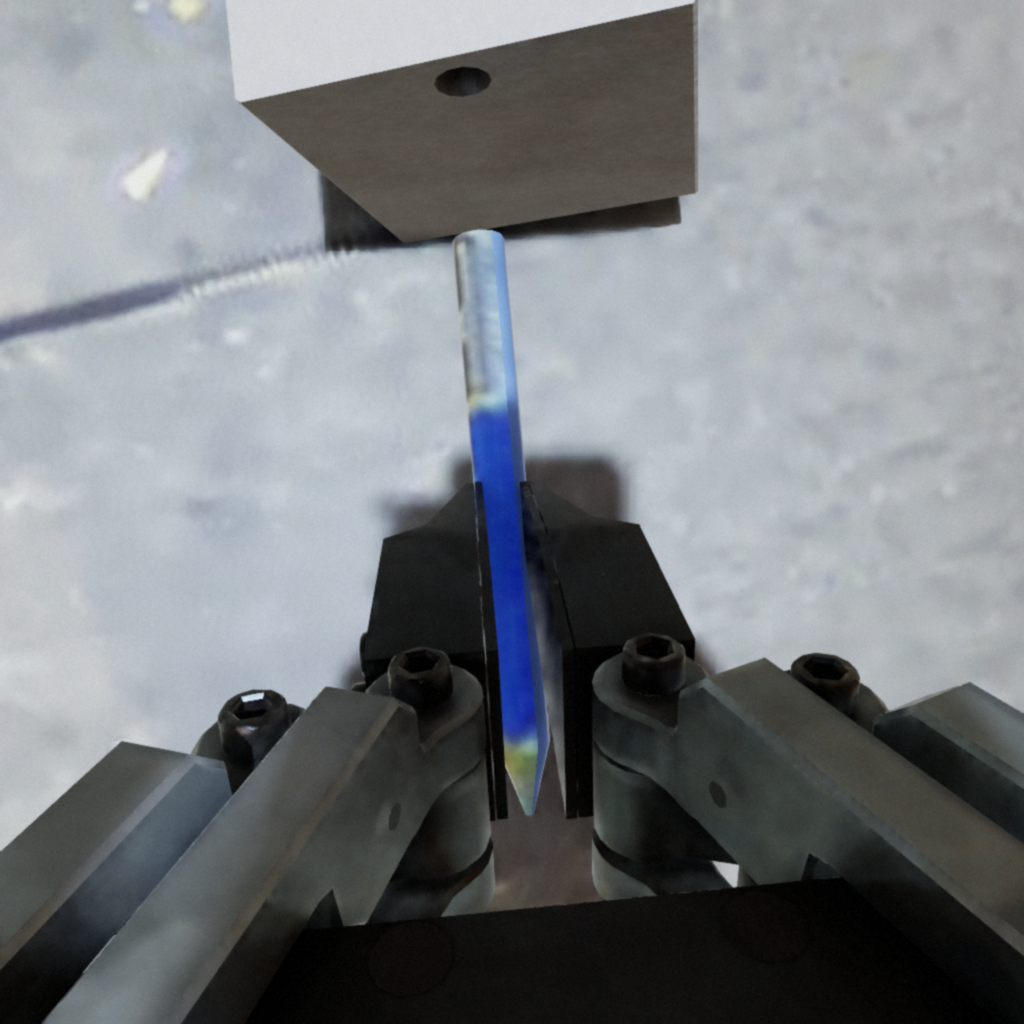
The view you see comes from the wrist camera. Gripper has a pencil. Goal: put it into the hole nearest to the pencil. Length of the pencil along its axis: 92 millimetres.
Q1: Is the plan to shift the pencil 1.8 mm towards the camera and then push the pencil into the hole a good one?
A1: No. Tilt the pencil's tail end 4° away from the camera, pivoting on its leading end. Then make that move, and push it straight in.
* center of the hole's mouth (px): (462,82)
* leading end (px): (478,240)
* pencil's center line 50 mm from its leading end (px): (505,546)
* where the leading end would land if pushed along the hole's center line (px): (463,87)
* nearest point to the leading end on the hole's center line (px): (477,236)
